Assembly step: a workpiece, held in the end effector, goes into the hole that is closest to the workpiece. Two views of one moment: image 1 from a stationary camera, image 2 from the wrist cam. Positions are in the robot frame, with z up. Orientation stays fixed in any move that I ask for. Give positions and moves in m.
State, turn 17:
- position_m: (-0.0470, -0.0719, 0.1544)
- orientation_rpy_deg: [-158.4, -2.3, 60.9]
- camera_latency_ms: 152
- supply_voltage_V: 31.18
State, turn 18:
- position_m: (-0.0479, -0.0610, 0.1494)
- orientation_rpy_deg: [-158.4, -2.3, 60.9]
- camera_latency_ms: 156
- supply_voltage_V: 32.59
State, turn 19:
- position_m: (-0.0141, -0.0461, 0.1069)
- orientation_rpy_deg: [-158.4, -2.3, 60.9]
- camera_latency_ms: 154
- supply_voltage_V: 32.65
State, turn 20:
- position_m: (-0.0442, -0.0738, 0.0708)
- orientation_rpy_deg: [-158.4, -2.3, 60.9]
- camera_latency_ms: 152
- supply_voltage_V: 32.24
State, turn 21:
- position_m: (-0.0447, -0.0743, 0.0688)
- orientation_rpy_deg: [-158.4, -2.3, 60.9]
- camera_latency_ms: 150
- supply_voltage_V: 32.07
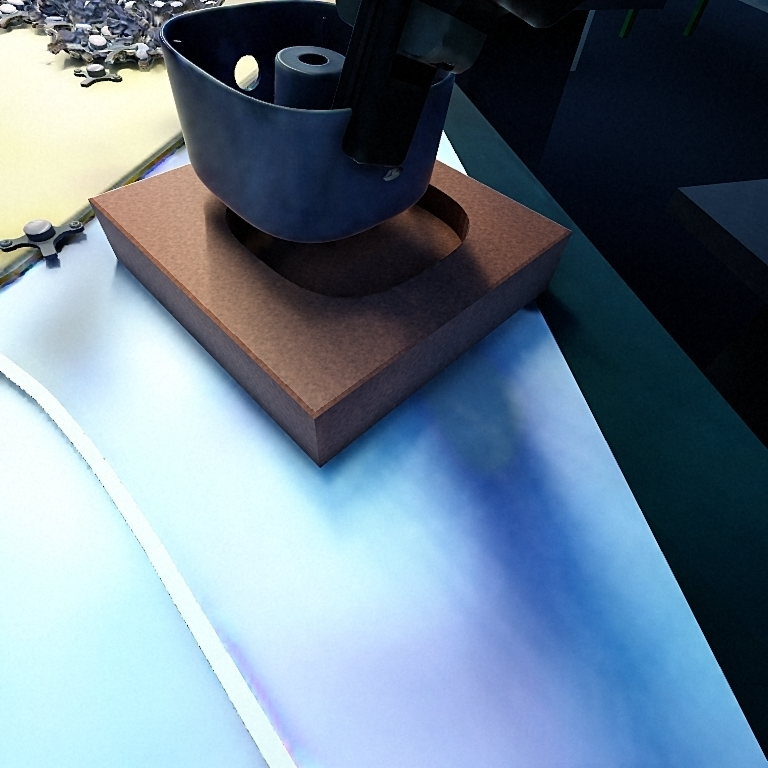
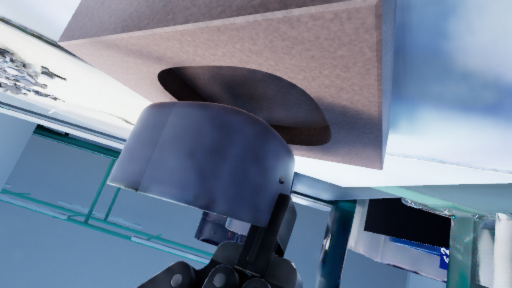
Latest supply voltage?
32.07 V
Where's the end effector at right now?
(-0.0447, -0.0743, 0.0688)
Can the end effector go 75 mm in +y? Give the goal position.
(-0.0447, 0.0007, 0.0688)
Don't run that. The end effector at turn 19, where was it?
(-0.0141, -0.0461, 0.1069)
